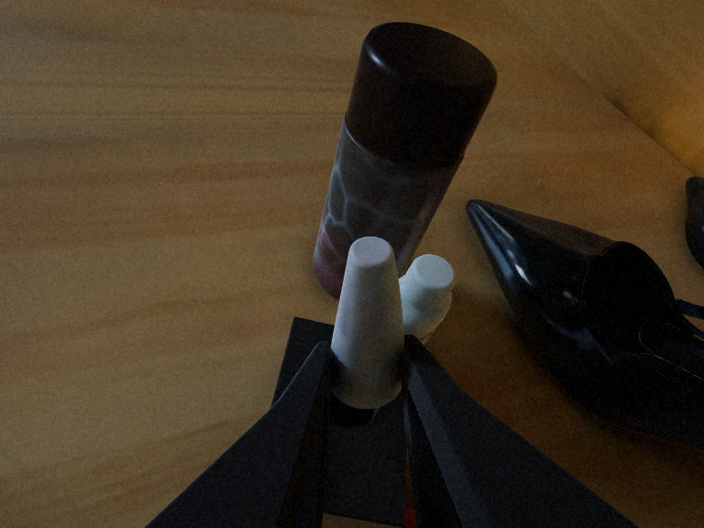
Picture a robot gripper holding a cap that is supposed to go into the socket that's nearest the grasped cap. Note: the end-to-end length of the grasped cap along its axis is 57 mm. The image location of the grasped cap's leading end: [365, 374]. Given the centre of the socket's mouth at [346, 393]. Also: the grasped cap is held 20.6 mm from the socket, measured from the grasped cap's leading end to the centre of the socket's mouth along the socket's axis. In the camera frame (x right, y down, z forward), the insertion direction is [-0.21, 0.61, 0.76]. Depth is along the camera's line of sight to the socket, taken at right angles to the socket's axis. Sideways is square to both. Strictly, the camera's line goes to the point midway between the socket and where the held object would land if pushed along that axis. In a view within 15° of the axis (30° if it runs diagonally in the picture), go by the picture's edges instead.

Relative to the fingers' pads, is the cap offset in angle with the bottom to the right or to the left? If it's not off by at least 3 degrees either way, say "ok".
ok
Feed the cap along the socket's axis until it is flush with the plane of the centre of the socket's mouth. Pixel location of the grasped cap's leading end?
[351, 398]
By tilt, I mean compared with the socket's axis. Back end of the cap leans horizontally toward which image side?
Left
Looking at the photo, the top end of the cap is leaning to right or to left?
left
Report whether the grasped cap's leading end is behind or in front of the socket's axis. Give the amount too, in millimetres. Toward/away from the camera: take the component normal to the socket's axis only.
0.9 mm in front
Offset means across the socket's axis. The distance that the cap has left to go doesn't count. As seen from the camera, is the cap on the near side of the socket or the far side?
near
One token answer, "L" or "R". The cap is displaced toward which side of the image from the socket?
R
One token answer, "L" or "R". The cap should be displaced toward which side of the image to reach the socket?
L
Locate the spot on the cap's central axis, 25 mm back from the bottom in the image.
[367, 331]
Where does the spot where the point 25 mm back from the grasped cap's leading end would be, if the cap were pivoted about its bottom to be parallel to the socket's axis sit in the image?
[387, 334]
